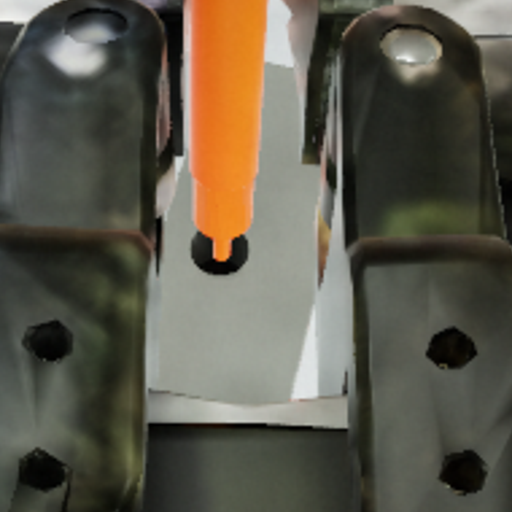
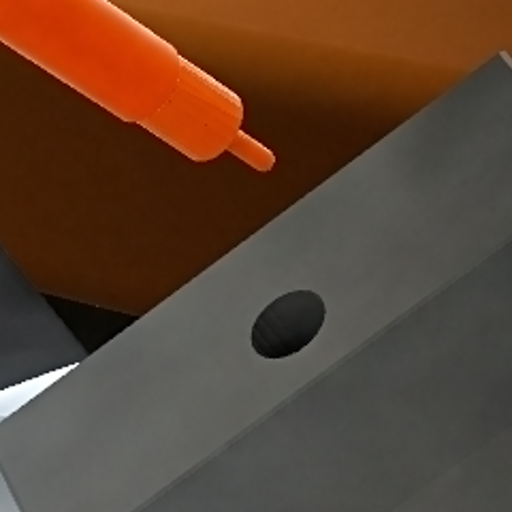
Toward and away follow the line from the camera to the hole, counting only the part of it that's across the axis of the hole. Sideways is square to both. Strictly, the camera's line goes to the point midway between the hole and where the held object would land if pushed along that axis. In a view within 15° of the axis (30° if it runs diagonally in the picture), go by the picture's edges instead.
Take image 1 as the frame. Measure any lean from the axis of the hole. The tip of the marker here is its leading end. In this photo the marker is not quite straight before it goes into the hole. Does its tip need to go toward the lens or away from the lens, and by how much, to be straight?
Away from the lens, 14°
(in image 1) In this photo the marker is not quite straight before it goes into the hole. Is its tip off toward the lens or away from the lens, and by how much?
Toward the lens, 14°
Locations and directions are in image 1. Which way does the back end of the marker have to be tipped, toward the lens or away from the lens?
Toward the lens
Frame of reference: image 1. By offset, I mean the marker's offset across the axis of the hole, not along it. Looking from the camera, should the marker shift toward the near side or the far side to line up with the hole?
Far side
